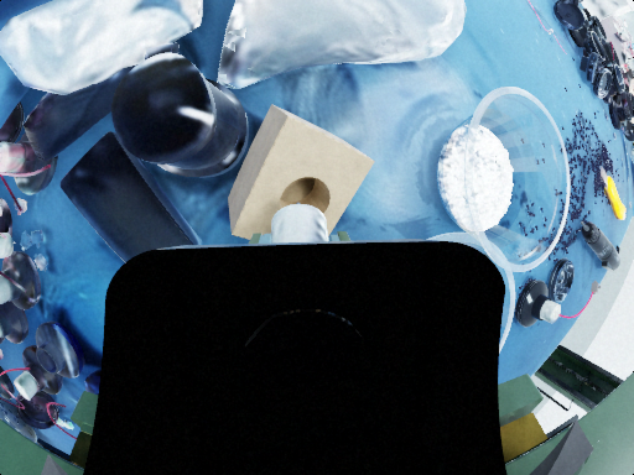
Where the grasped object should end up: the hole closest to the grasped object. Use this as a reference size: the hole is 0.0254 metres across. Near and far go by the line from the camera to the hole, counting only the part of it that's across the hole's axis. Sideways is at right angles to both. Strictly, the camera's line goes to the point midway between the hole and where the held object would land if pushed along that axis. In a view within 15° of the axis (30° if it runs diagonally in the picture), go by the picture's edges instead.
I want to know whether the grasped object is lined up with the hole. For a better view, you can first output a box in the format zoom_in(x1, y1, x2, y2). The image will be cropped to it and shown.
zoom_in(240, 130, 370, 260)
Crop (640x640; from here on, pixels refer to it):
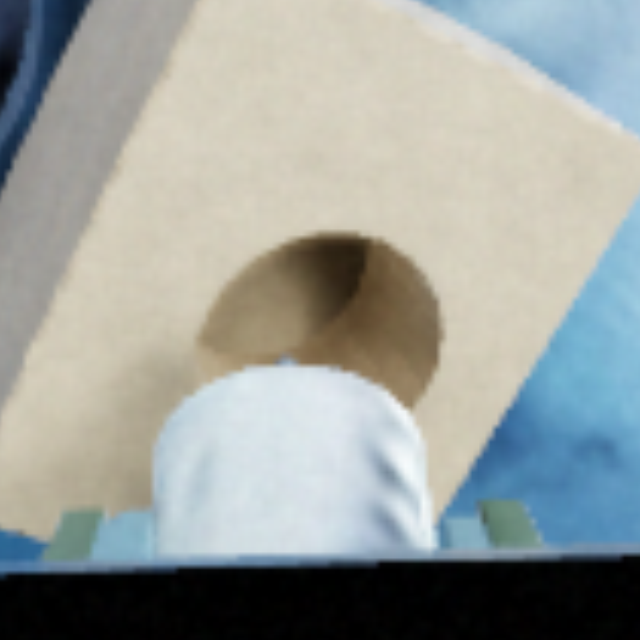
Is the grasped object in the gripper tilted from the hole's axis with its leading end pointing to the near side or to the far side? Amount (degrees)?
Near side, 5°
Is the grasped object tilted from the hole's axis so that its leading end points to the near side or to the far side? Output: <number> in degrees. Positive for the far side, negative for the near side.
-5
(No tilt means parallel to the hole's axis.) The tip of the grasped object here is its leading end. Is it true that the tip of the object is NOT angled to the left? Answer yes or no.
yes
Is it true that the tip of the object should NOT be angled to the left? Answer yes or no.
no
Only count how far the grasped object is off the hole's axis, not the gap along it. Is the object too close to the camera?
Yes.
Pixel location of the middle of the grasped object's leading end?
(285, 364)
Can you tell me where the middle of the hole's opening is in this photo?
(321, 352)
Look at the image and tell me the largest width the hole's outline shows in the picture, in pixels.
259 px
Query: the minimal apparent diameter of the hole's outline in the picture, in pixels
219 px
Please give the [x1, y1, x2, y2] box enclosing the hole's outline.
[194, 232, 443, 463]
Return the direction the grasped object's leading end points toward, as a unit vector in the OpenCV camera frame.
[-0.07, -0.74, 0.67]
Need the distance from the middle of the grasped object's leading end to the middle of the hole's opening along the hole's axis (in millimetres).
1.5 mm
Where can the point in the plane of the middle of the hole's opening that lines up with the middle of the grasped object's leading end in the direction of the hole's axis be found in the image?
(281, 357)
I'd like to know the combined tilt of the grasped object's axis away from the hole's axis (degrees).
18°
